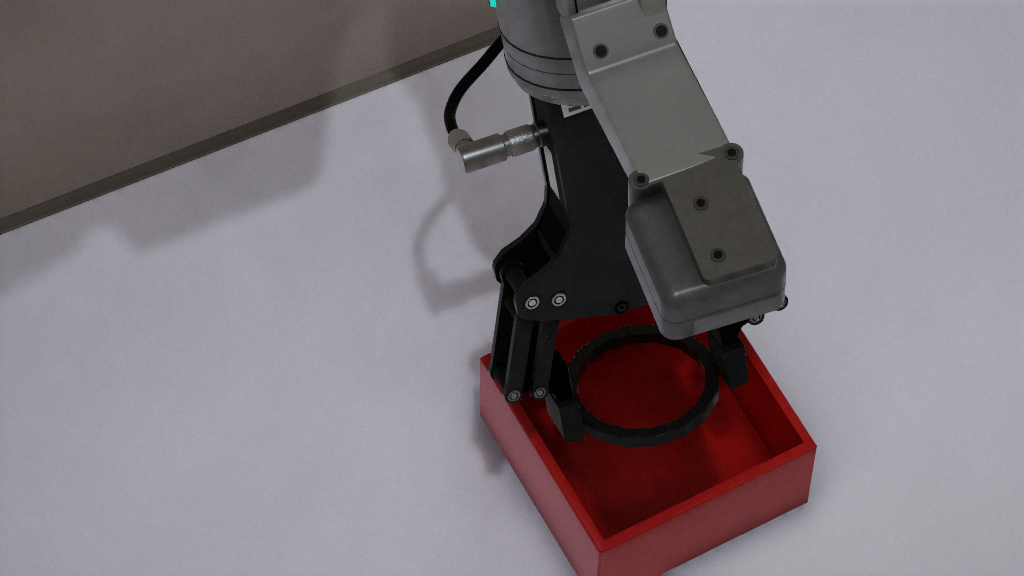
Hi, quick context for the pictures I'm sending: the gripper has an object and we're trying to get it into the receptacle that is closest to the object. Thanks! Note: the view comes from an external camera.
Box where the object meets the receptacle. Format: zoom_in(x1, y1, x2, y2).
zoom_in(370, 76, 870, 576)
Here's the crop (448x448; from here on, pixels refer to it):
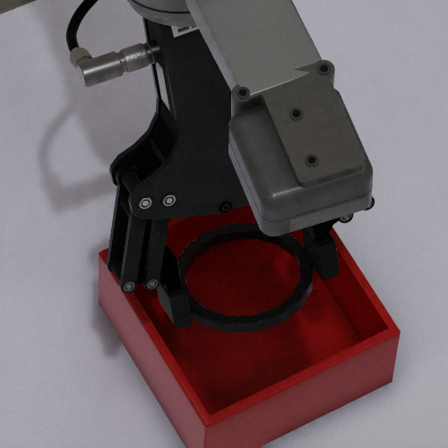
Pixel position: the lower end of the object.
[243, 281]
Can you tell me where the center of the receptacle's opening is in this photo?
[248, 291]
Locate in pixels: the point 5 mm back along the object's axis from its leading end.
[242, 273]
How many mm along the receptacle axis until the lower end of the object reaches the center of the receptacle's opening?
19.7 mm
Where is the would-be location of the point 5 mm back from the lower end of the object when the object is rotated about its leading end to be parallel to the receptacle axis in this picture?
[244, 275]
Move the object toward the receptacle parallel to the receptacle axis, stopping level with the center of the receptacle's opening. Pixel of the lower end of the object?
[241, 304]
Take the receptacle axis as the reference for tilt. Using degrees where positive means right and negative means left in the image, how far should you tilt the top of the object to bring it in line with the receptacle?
7°
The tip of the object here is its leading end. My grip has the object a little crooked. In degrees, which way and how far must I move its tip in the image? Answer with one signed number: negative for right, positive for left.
7°
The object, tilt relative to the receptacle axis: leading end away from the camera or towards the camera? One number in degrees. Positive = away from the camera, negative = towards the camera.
-14
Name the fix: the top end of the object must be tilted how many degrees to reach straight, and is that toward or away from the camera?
14 degrees toward the camera
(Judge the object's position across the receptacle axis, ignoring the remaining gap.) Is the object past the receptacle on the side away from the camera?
No
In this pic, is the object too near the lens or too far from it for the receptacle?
Too near
